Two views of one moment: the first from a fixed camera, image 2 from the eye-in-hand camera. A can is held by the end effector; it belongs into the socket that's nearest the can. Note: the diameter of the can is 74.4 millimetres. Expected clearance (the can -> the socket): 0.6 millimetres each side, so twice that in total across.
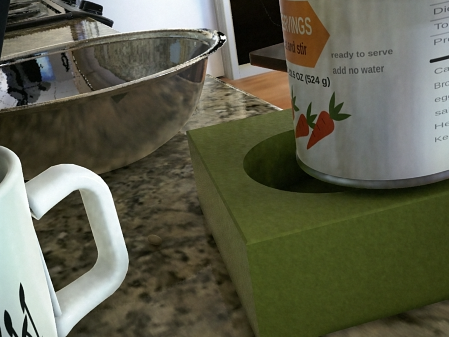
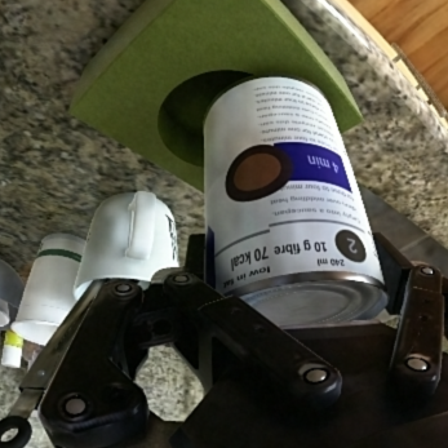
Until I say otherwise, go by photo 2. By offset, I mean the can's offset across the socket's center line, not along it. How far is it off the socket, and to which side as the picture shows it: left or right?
25.1 mm to the right
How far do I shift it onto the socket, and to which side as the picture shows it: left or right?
25.1 mm to the left
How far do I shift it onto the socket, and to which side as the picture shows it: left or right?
25.1 mm to the left
